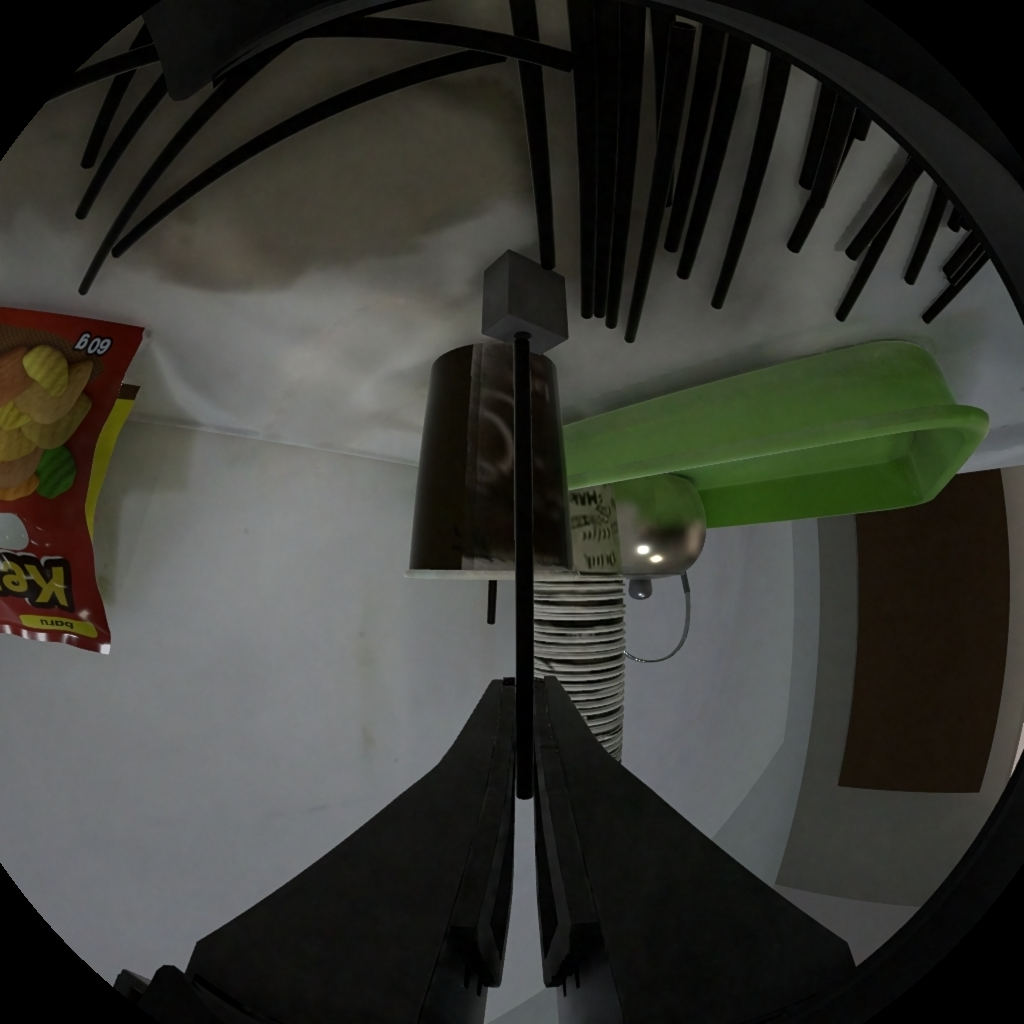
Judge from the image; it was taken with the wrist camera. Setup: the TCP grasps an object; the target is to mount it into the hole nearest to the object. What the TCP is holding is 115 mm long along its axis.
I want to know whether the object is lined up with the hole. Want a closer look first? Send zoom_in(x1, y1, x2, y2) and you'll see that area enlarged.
zoom_in(440, 240, 630, 430)
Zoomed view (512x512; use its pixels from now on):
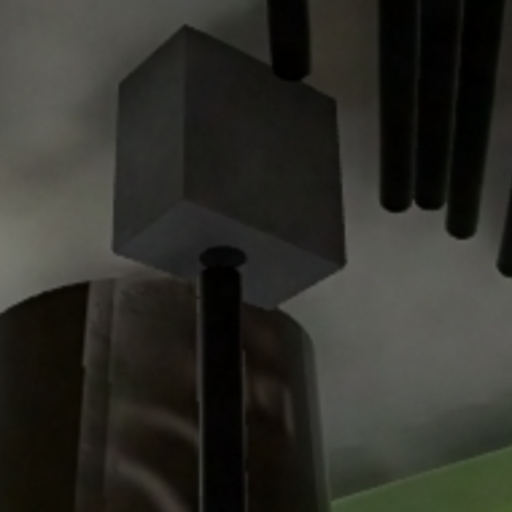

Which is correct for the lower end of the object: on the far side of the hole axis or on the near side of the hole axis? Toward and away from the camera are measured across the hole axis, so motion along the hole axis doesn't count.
Near side

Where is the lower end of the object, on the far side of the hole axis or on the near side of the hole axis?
Near side

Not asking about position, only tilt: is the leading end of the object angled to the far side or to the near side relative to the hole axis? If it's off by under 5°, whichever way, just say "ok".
ok

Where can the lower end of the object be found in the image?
(219,276)

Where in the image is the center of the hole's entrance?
(223,258)

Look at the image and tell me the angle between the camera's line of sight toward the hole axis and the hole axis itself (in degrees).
58°

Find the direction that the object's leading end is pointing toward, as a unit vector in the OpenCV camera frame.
[-0.01, -0.99, 0.15]

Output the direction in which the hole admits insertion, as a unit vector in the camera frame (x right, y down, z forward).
[0.00, -0.99, 0.14]

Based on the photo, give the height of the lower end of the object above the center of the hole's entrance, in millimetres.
3.7 mm

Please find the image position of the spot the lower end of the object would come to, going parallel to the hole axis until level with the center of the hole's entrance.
(219,245)

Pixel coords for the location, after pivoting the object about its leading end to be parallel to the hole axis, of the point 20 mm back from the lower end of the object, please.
(220,463)

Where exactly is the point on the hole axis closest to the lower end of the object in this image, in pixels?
(223,289)

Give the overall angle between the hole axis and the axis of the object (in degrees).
1°
